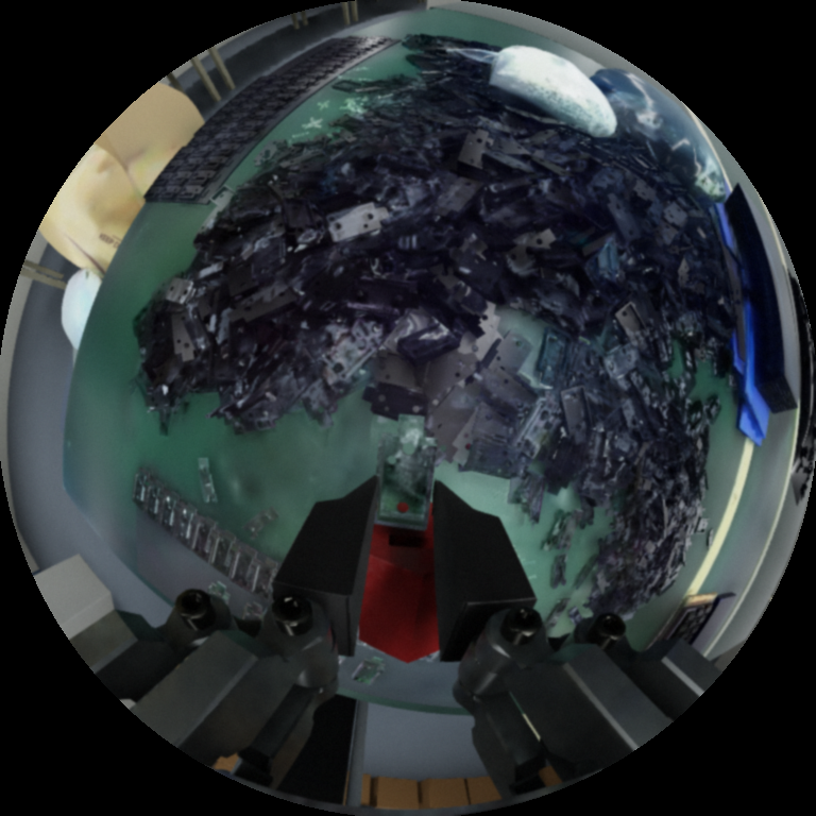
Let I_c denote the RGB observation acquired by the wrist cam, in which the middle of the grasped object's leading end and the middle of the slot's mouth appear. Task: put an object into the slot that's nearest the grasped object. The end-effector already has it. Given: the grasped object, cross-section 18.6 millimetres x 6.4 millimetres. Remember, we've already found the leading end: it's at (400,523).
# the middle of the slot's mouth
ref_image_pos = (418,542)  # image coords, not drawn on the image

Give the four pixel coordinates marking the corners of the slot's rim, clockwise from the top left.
(389,534), (445,538), (449,549), (388,545)
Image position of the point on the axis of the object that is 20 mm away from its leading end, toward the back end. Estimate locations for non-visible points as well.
(405,469)
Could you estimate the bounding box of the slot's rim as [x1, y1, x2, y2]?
[388, 534, 449, 549]
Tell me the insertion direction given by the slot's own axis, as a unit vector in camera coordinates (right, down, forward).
[-0.11, 0.99, 0.01]
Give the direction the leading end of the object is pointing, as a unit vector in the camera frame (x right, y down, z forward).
[-0.10, 1.00, 0.02]
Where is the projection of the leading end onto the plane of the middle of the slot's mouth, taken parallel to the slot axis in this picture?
(399,535)
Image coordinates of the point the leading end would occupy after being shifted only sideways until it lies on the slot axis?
(420,530)
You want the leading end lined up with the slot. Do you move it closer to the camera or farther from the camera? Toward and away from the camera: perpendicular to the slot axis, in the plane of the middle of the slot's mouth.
Closer
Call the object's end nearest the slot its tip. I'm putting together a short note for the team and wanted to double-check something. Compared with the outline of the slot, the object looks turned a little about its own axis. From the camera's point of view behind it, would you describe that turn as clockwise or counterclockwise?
Clockwise
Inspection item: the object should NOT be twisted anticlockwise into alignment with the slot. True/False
False
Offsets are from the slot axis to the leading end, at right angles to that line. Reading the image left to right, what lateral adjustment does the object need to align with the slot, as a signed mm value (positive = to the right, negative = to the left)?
+6.9 mm
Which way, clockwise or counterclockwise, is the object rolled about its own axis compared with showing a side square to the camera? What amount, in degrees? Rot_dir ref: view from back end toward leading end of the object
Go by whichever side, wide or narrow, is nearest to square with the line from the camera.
6° clockwise
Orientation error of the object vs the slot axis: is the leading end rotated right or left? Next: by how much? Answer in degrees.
1° right
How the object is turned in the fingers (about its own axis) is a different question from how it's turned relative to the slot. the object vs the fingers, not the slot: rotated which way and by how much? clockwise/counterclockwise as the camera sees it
clockwise, 8°
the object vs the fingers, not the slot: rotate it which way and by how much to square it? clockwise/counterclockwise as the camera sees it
counterclockwise, 8°
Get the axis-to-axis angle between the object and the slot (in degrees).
1
